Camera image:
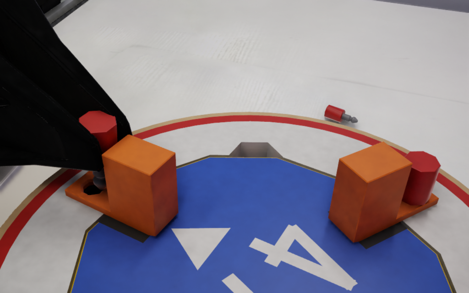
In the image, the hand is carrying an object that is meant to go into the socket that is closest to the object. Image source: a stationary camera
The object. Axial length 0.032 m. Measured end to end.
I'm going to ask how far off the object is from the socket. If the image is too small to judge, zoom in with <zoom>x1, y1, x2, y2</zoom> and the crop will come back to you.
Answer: <zoom>60, 110, 160, 210</zoom>
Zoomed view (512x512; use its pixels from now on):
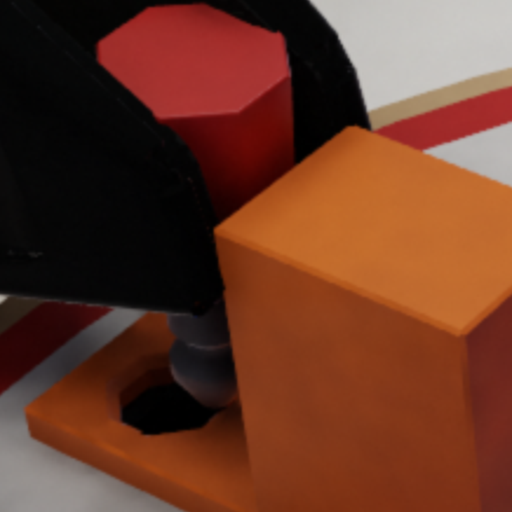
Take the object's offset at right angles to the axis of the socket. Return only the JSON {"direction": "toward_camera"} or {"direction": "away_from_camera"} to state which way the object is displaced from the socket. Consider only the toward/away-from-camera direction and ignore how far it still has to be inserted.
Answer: {"direction": "toward_camera"}
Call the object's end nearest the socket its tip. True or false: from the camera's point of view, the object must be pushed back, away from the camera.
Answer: True
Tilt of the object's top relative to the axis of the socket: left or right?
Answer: right
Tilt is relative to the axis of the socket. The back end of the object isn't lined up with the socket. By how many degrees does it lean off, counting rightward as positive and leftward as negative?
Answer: +4°
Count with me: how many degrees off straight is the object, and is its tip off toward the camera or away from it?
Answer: 4 degrees, away from the camera.
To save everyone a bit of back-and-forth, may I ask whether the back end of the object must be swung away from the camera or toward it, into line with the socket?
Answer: Away
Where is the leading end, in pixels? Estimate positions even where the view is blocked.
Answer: (216, 398)
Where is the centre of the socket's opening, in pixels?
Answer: (171, 391)
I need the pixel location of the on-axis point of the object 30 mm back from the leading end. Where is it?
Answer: (194, 75)
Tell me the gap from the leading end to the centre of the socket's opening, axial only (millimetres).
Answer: 1 mm
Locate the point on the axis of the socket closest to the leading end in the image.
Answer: (169, 376)
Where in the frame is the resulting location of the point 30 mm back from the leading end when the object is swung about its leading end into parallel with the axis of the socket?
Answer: (158, 58)
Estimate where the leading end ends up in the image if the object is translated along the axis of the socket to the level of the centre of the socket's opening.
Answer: (218, 413)
